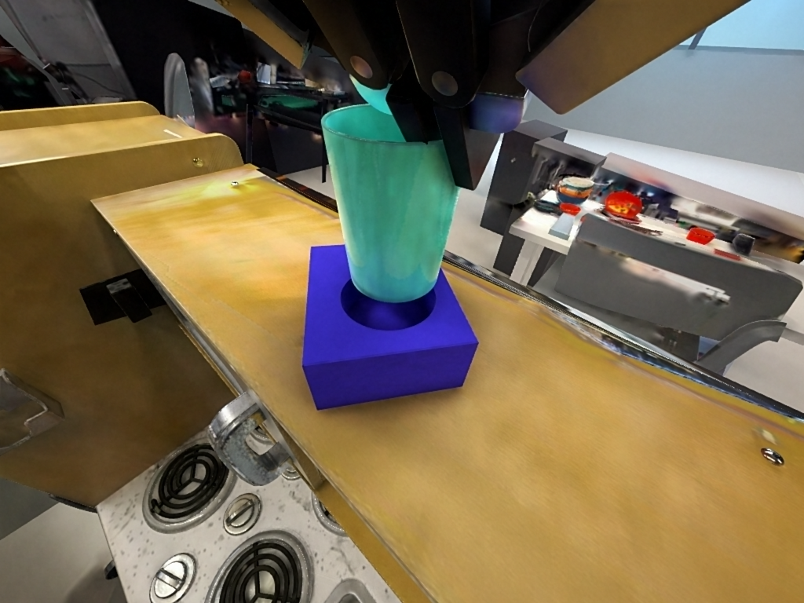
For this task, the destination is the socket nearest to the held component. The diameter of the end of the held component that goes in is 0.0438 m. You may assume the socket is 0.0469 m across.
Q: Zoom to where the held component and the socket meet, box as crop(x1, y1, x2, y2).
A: crop(190, 30, 510, 350)
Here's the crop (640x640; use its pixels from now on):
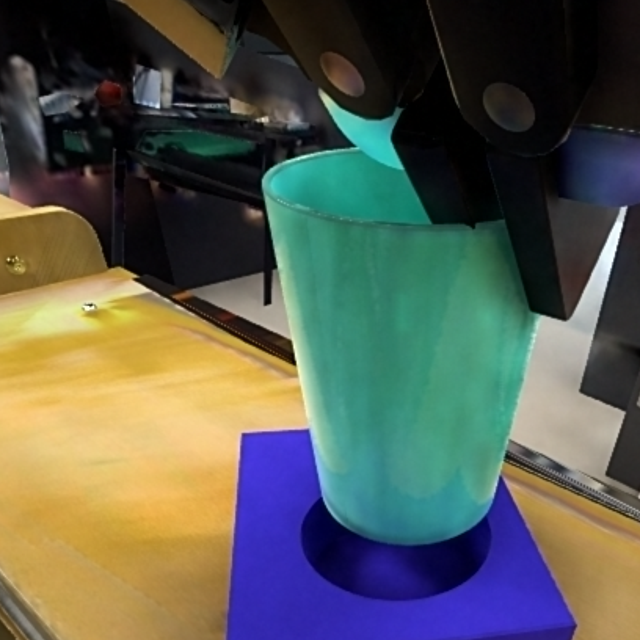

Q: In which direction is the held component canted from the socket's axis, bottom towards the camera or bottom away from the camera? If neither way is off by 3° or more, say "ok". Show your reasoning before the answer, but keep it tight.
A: Bottom at (408, 487)
50 mm back along its center line: (411, 274)
If it were straight, that would be at (416, 270)
The difference has a component of 3.2 px towards the camera
At about 1.77 px/mm, that's 3.2 / 1.77 = 1.8 mm
Its top leans asin(1.8 / 50) = 2° that way, so its bottom points away from the camera
Answer: ok

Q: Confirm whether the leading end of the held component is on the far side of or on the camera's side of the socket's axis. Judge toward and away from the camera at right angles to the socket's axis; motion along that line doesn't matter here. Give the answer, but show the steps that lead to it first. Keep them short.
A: Bottom at (408, 487), socket at (397, 529)
Gap along the axis ≈ 8.0 mm
Pushed straight in, it lands at (407, 512)
Its miss has a component of 17.0 px away from the camera
Scale that way ≈ 2.6 px/mm
Offset = 17.0 / 2.6 = 6.5 mm
Answer: Far side

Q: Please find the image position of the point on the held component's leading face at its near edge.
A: (407, 548)

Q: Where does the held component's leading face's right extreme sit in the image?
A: (493, 489)
